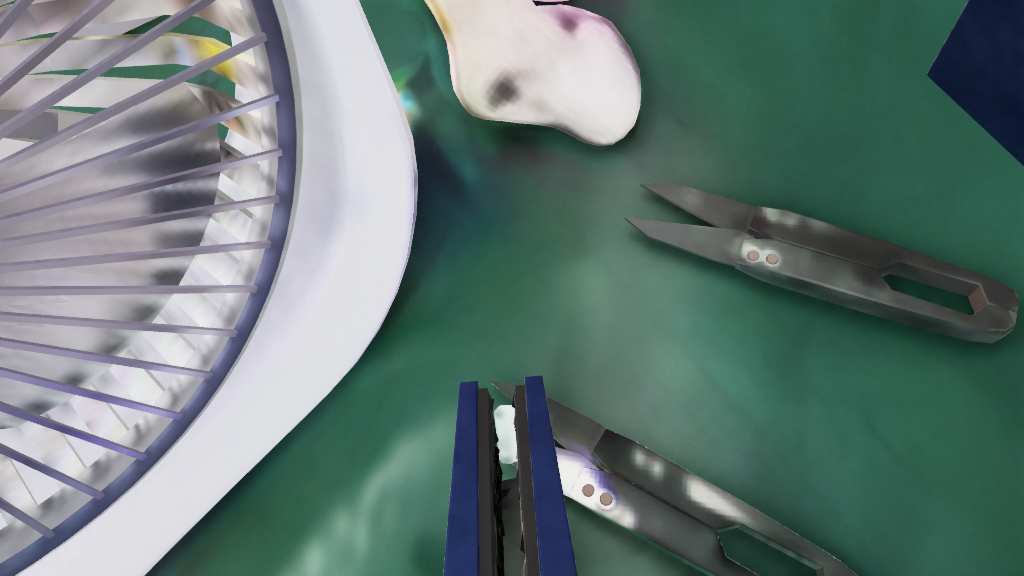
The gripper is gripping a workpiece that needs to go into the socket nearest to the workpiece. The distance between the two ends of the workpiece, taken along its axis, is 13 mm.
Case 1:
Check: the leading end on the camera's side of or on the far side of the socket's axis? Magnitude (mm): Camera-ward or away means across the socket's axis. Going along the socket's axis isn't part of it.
far side, 2 mm
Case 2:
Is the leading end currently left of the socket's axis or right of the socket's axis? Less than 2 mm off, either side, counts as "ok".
right
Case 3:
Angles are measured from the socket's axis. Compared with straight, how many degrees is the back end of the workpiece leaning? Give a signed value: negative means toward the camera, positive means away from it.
+13°
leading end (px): (511, 461)
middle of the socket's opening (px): (498, 496)
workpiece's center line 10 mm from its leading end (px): (507, 419)
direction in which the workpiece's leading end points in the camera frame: [0.09, 0.96, 0.27]
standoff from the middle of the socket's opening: 7 mm
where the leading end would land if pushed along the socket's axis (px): (516, 484)
